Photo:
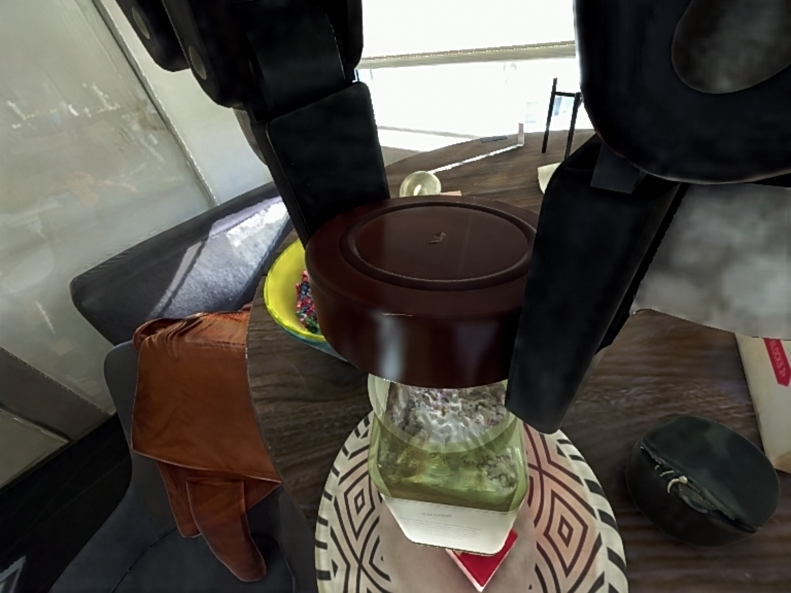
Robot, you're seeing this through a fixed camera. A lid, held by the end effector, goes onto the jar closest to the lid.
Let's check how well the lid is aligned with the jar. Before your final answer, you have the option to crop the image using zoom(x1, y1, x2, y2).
zoom(210, 200, 560, 550)
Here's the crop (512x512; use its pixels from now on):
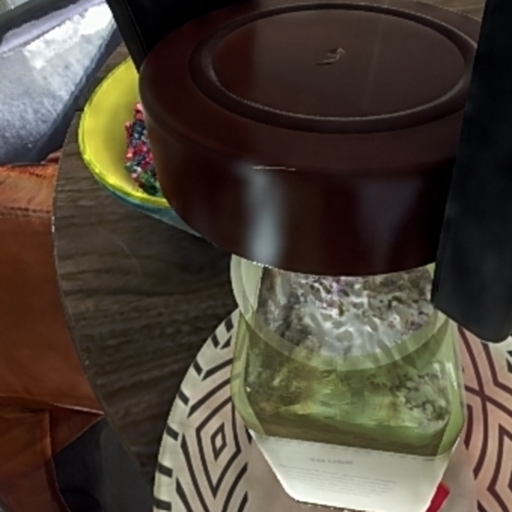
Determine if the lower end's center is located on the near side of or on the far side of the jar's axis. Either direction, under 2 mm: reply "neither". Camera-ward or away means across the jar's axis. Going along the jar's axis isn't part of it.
neither
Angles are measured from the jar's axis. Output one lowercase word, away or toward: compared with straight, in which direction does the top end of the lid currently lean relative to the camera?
away
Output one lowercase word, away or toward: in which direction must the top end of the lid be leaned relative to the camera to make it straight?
toward
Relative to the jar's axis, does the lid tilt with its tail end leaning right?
Yes
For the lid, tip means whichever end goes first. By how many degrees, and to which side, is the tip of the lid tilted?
7° to the left
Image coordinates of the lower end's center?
(329, 139)
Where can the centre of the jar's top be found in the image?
(339, 253)
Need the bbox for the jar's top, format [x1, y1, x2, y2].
[231, 171, 457, 369]
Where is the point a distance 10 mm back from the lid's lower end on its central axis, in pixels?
(334, 71)
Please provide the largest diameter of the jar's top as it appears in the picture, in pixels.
227
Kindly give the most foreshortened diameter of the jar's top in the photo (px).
197
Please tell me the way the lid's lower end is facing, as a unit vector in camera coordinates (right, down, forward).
[0.02, 0.81, 0.58]
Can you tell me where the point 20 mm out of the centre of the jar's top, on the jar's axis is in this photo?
(332, 176)
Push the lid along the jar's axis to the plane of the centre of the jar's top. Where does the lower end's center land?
(340, 254)
